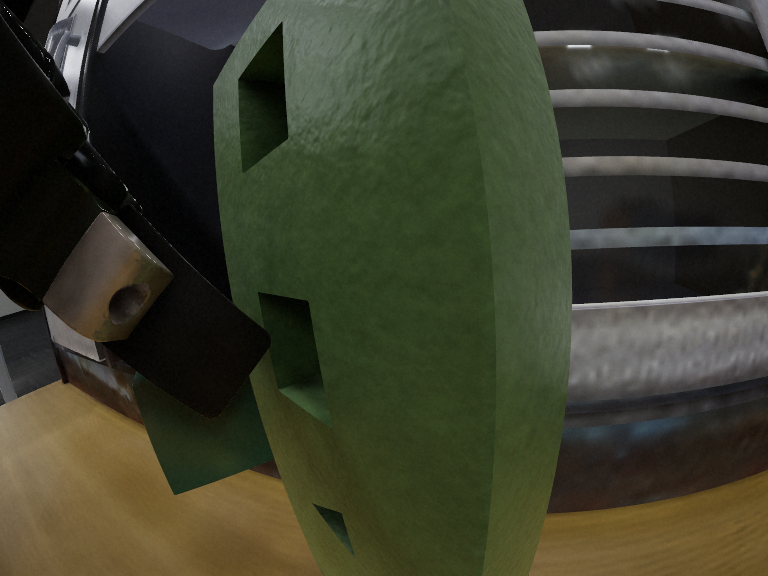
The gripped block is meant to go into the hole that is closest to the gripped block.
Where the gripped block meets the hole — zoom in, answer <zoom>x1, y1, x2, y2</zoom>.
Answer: <zoom>130, 230, 440, 540</zoom>
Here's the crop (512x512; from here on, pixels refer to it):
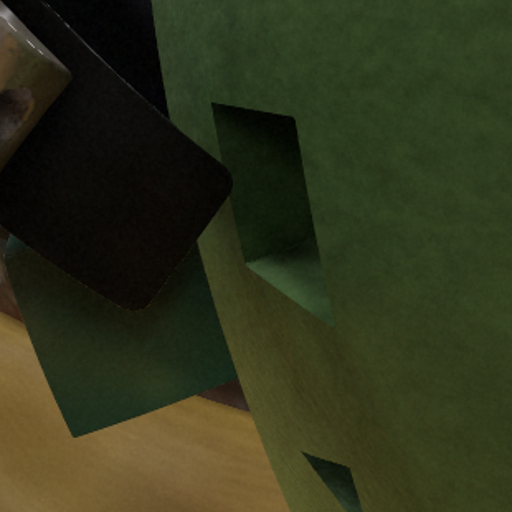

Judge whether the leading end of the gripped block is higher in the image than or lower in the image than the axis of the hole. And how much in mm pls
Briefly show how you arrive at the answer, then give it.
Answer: Leading end at [188, 278], hole at [264, 206]
Gap along the axis ≈ 11.0 mm
Pushed straight in, it lands at [250, 256]
Its miss has a component of 41.9 px toward the bottom of the picture
Scale that way ≈ 6.72 px/mm
Offset = 41.9 / 6.72 = 6.2 mm
=> 6.2 mm lower

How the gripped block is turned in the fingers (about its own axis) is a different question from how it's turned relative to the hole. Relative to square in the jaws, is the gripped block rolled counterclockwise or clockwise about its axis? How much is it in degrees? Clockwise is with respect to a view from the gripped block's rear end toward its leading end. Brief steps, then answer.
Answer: Across its leading end, its midline runs from [166, 199] to [211, 350]
Square in the fingers, that would run from [170, 202] to [206, 344]
So it's rolled about 11° counterclockwise
=> 11° counterclockwise

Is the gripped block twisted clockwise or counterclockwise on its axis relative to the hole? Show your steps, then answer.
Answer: Across its leading end, its midline runs from [166, 199] to [211, 350]
Matched to the hole, that would run from [169, 201] to [207, 346]
So it's rolled about 8° counterclockwise
=> counterclockwise

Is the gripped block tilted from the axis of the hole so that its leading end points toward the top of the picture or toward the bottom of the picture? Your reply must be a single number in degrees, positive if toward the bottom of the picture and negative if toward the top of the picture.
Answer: 1

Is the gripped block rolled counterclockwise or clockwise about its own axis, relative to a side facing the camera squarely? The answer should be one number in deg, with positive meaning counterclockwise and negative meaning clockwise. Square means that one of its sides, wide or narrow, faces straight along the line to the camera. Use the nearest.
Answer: -16

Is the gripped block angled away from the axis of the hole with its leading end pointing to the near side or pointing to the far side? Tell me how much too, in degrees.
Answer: 0°

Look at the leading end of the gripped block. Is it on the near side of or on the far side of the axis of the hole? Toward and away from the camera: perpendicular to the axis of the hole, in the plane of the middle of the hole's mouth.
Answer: far side

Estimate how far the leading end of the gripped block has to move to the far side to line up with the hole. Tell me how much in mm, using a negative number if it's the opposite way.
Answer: -13.9

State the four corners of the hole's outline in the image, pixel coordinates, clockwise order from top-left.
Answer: [210, 102], [294, 117], [335, 329], [245, 265]

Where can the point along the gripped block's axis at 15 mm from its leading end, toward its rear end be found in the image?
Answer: [97, 306]

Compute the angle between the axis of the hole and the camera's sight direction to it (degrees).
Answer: 69

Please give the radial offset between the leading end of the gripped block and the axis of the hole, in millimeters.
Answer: 15.2
